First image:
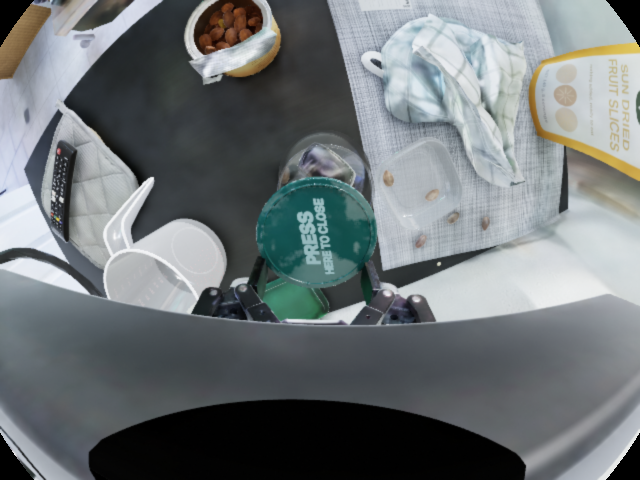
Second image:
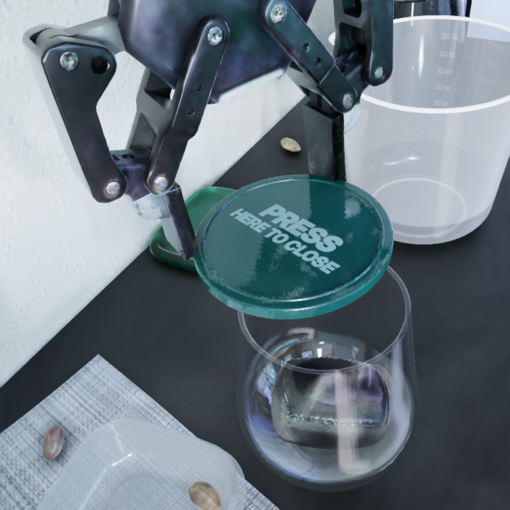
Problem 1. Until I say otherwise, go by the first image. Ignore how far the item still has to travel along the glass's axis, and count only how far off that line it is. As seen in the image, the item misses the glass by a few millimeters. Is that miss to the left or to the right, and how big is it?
To the left, 7.4 mm
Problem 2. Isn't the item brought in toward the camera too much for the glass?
No
